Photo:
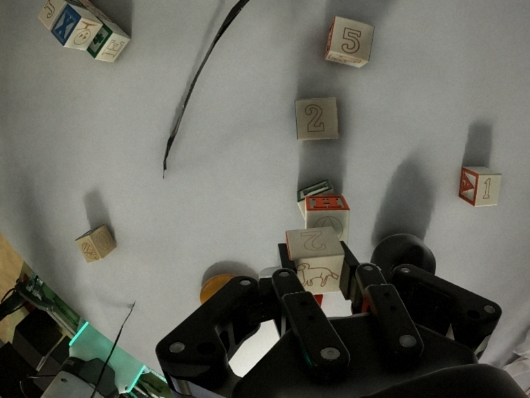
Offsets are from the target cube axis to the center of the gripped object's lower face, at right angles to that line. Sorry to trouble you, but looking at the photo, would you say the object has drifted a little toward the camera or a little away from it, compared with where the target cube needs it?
away

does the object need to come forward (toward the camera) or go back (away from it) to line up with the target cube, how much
forward, 5.1 mm

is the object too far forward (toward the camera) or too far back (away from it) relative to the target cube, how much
too far back, 5.1 mm

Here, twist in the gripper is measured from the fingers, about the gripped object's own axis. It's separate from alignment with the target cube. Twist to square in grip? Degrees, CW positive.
+3°

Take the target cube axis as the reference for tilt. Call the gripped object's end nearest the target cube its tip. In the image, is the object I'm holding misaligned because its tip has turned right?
No

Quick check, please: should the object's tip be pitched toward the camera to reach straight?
No

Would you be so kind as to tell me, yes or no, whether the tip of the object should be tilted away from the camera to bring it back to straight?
Yes

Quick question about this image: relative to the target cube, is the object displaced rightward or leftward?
It's displaced leftward.

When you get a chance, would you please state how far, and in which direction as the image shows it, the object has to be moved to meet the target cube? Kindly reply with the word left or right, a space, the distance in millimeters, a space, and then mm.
right 14.0 mm

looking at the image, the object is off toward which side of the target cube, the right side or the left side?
the left side
